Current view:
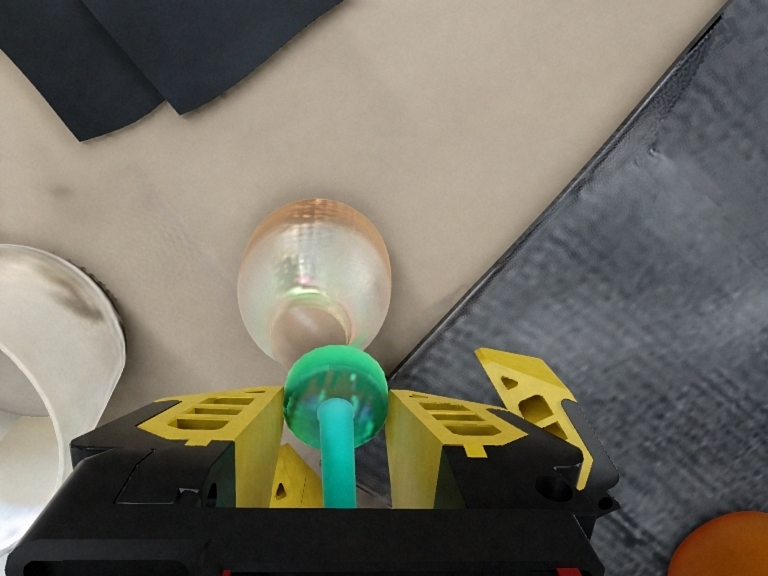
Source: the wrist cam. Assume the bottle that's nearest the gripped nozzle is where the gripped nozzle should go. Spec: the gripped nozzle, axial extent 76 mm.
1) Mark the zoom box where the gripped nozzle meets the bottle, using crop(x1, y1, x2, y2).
crop(180, 226, 530, 576)
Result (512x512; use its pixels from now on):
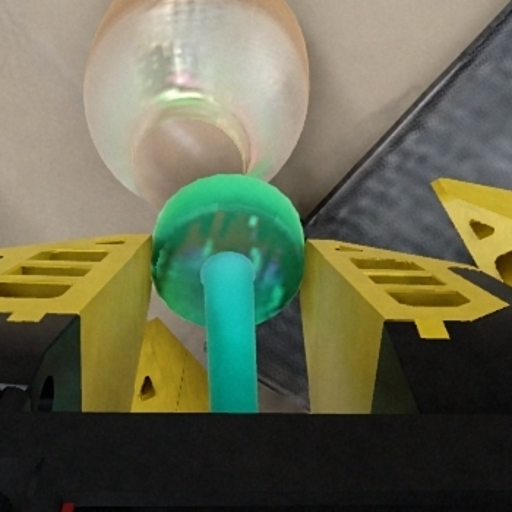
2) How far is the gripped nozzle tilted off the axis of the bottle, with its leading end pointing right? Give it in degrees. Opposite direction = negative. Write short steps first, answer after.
Leading end at (228, 236)
30 mm back along its center line: (227, 334)
If it were straight, that would be at (230, 324)
The difference has a component of 2.7 px left
At about 5.66 px/mm, that's 2.7 / 5.66 = 0.5 mm
Its back end leans asin(0.5 / 30) = 1° that way, so its leading end points right
Final answer: 1
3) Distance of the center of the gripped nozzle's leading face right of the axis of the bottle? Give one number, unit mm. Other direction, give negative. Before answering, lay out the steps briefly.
Leading end at (228, 236), bottle at (188, 170)
Gap along the axis ≈ 8.6 mm
Pushed straight on, it lands at (228, 217)
Its miss has a component of 41.4 px right
Scale that way ≈ 4.5 px/mm
Offset = 41.4 / 4.5 = 9.2 mm
Final answer: 9.2
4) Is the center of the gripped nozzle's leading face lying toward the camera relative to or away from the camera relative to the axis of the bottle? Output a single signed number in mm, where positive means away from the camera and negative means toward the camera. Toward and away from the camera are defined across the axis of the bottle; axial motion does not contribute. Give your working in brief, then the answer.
Leading end at (228, 236), bottle at (188, 170)
Gap along the axis ≈ 8.6 mm
Pushed straight on, it lands at (228, 217)
Its miss has a component of 46.7 px away from the camera
Scale that way ≈ 4.02 px/mm
Offset = 46.7 / 4.02 = 11.6 mm
Final answer: 11.6
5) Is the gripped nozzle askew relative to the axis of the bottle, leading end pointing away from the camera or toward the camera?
Toward
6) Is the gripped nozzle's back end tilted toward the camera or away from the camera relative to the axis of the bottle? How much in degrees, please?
4 deg away
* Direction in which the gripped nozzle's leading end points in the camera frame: [-0.08, -0.39, 0.92]
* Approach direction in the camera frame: [-0.10, -0.32, 0.94]
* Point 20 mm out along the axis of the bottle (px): (184, 213)
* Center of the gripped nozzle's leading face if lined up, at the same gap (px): (187, 187)
